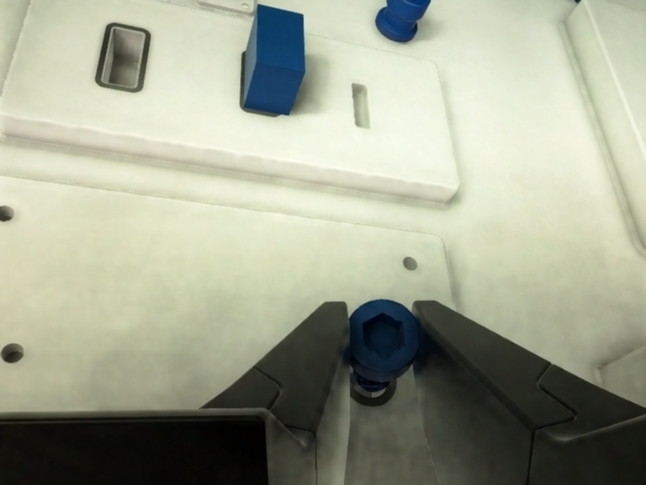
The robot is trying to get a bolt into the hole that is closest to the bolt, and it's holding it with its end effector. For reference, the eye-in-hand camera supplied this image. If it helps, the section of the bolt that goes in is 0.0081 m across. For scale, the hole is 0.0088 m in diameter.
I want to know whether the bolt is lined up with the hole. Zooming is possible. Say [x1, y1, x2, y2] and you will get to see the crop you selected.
[330, 260, 530, 460]
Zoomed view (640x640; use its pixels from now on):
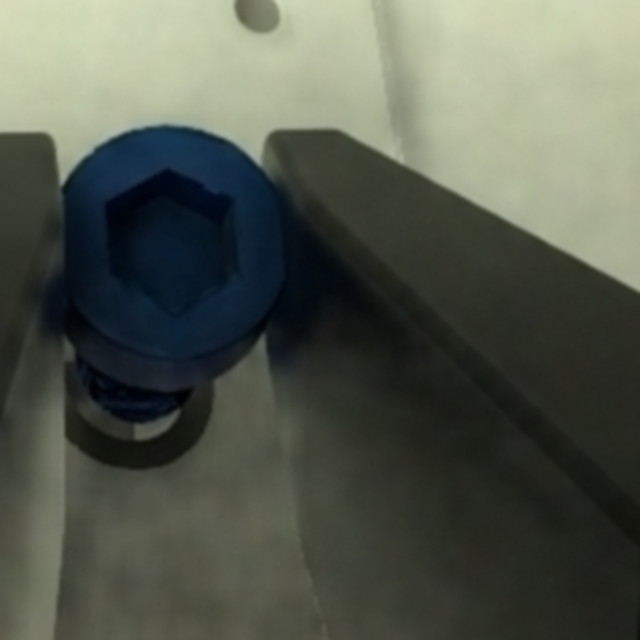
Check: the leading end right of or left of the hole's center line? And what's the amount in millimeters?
1 mm left
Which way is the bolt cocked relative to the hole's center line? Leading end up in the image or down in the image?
Up
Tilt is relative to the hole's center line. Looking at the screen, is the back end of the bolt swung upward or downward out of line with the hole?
downward
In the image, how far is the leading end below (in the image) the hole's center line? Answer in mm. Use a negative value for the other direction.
0
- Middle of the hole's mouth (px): (125, 374)
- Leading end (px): (137, 359)
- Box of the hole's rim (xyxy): [62, 311, 187, 440]
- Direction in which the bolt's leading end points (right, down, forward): [0.01, 0.41, 0.91]
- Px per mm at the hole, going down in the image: 14.5
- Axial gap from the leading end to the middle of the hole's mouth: 4 mm
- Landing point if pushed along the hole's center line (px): (118, 377)
